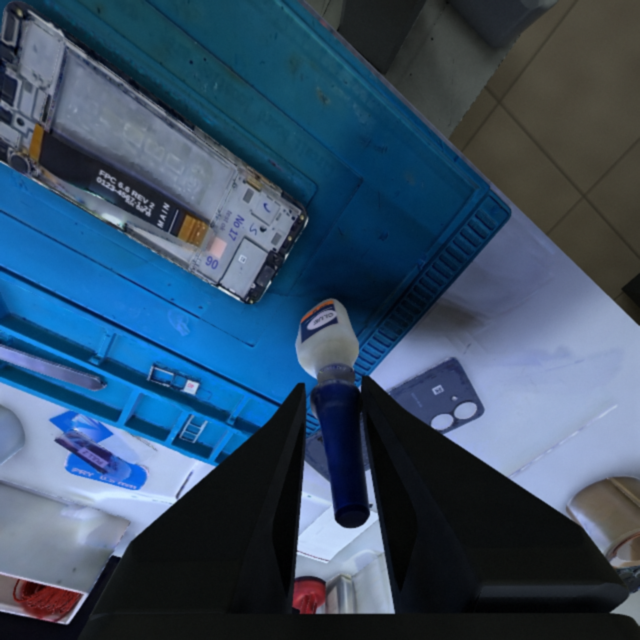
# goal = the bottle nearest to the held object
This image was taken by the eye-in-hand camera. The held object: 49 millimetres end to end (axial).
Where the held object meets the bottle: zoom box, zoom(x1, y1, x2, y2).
zoom(220, 340, 450, 570)
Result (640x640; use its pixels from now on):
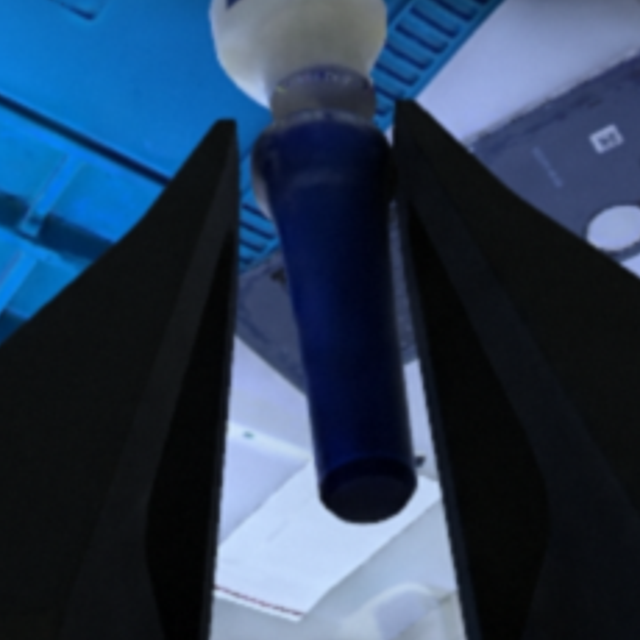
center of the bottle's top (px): (323, 107)
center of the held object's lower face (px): (320, 159)
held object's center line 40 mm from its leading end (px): (360, 413)
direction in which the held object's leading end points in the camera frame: [-0.05, -0.40, 0.91]
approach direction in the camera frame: [-0.03, -0.40, 0.92]
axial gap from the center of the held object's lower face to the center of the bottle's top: 0.007 m
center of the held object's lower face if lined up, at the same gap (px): (327, 135)
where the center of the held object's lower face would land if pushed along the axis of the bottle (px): (317, 130)

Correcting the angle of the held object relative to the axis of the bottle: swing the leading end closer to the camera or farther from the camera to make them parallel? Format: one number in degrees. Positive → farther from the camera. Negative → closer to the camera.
+0.4

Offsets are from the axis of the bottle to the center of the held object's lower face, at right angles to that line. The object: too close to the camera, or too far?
Too far

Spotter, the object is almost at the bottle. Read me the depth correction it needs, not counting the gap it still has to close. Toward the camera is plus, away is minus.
+5 mm

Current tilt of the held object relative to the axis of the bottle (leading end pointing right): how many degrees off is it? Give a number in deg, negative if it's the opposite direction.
-1.1
